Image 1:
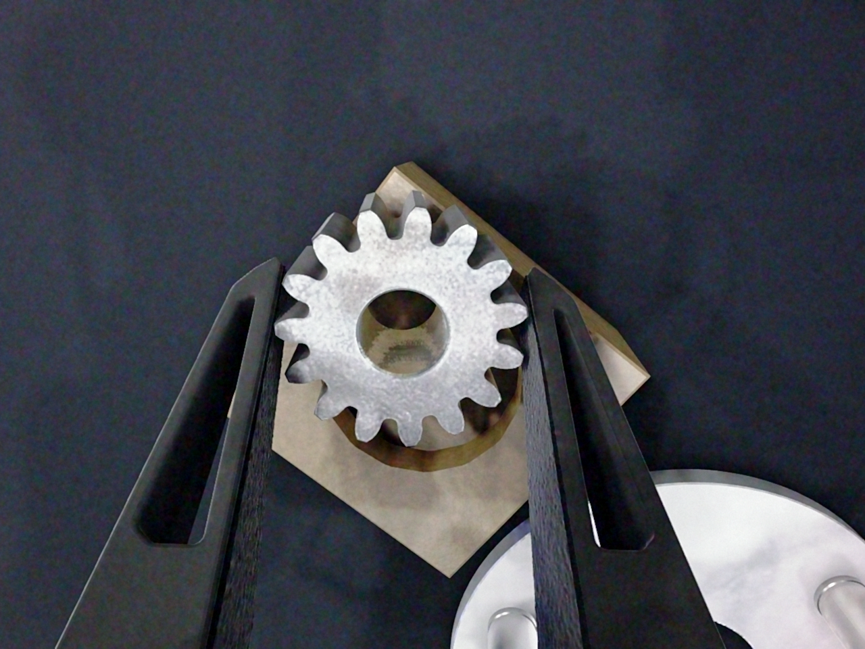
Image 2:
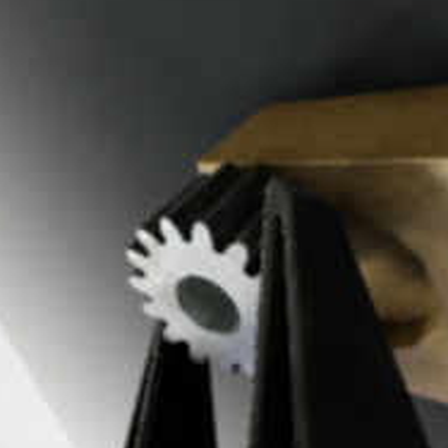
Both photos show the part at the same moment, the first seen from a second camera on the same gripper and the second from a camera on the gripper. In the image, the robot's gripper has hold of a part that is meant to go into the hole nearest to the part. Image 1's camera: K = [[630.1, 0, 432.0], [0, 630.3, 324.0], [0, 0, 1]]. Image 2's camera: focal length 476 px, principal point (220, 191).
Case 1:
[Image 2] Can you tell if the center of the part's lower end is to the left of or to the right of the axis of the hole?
Left

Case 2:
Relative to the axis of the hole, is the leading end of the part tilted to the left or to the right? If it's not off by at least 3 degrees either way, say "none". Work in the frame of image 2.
none

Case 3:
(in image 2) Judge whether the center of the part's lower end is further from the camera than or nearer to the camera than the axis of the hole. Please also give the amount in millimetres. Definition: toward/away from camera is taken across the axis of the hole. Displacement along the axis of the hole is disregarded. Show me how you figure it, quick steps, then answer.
Image 2: leading end at (261, 238), hole at (340, 280)
Image 1: leading end at (401, 295), hole at (420, 381)
Let g be the gap along the axis, d the offset away from image 2's camera, and s the offset to the right in image 2
s ≈ -20.8 mm
In image 2 it looks 1.8 mm out along the axis: 0.77 g + 0.63 d + 0.07 s = 1.8
In image 1 it looks -7.9 mm across the axis (right is positive): -0.92 d + 0.39 s = -7.9
Solving: g = 4.4 mm, d = -0.2 mm
Final answer: 0.2 mm nearer

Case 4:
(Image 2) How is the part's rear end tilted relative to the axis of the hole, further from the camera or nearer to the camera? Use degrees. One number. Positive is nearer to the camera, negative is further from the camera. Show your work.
Leading end at (261, 238)
20 mm back along its center line: (219, 290)
If it were straight, that would be at (213, 294)
The difference has a component of 5.7 px nearer to the camera
At about 2.4 px/mm, that's 5.7 / 2.4 = 2.4 mm
Its rear end leans asin(2.4 / 20) = 7° that way, so its leading end points further from the camera
Final answer: 7
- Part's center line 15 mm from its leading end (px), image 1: (402, 316)
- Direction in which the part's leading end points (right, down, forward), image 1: [-0.05, -0.30, 0.95]
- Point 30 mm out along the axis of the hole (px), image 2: (278, 378)
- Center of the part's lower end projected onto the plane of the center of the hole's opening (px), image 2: (270, 228)
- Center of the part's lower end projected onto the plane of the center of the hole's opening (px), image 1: (404, 290)

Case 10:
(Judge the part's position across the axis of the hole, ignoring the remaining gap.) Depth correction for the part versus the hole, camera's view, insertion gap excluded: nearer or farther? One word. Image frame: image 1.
farther
